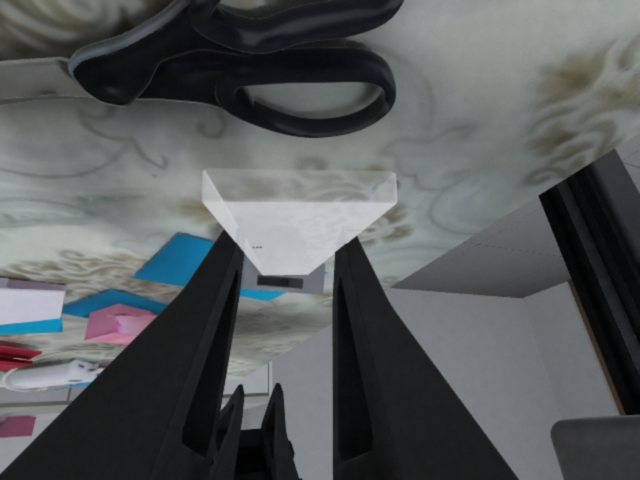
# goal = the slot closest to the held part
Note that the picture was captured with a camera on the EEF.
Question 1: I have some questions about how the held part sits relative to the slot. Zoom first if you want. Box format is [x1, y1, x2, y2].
[190, 170, 400, 380]
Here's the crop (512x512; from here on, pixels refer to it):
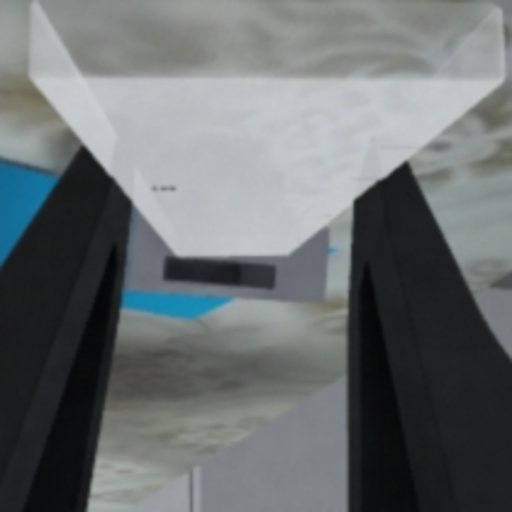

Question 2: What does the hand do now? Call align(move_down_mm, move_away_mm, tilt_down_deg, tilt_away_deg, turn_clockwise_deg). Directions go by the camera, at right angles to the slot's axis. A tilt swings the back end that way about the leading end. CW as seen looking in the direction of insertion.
align(7.3, -1.5, 3, 16, 5)

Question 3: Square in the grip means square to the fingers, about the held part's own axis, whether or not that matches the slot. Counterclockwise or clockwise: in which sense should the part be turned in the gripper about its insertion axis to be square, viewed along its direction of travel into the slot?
Clockwise

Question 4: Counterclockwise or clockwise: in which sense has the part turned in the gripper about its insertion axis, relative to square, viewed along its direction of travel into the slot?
Counterclockwise

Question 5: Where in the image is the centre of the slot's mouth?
[221, 273]

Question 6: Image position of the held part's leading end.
[232, 246]

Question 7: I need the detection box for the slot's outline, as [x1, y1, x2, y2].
[162, 255, 276, 289]

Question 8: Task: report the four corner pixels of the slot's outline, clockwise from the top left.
[165, 255], [276, 265], [274, 289], [162, 281]

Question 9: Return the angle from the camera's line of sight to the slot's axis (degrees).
16°

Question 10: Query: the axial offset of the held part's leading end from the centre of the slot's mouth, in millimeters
5.2 mm

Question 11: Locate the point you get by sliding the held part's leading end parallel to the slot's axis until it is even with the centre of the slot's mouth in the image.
[227, 246]
